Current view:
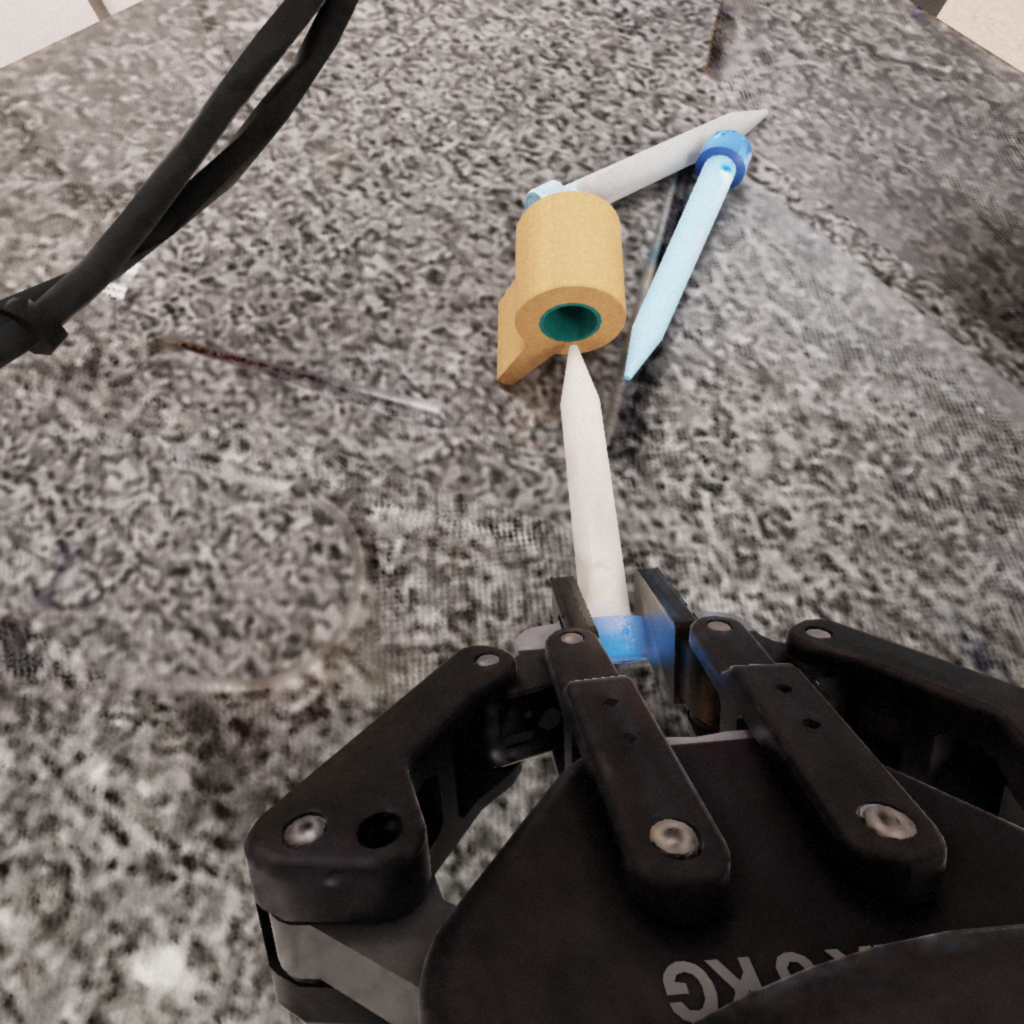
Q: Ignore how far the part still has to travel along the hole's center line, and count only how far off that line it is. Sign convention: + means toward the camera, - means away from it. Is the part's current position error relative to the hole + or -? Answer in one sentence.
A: The error is -.
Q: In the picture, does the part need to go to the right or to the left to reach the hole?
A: It needs to go to the left.
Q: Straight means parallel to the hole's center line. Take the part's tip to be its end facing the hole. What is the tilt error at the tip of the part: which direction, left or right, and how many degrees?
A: Left, 4°
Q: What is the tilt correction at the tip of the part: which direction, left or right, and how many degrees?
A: Right, 4°
